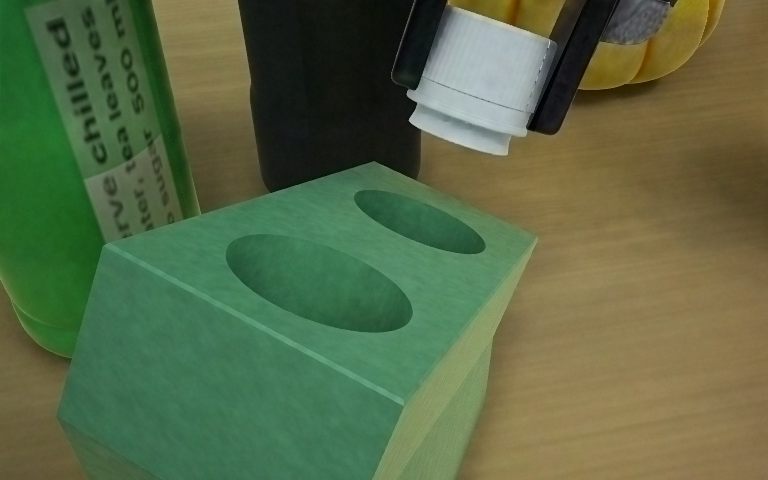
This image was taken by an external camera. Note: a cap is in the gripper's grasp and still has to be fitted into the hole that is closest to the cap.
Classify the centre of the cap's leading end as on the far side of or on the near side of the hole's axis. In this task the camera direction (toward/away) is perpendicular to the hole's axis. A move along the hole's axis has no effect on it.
far side
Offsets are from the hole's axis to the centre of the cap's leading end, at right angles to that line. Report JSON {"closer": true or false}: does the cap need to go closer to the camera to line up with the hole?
{"closer": true}
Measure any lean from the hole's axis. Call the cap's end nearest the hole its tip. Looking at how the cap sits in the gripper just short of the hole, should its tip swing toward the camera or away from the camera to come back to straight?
Its tip should swing 3° away from the camera.
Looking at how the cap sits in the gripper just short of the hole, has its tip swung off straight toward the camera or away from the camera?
Its tip has swung 3° toward the camera.
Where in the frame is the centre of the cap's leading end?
(457, 137)
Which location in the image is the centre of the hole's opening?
(420, 220)
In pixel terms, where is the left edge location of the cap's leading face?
(408, 120)
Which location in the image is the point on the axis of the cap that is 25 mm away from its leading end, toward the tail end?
(493, 37)
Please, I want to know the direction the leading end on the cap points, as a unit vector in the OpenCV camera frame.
[-0.31, 0.91, 0.27]
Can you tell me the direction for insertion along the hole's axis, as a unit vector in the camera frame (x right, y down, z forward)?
[-0.35, 0.88, 0.31]
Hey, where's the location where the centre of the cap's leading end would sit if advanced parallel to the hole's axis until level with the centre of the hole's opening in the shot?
(428, 210)
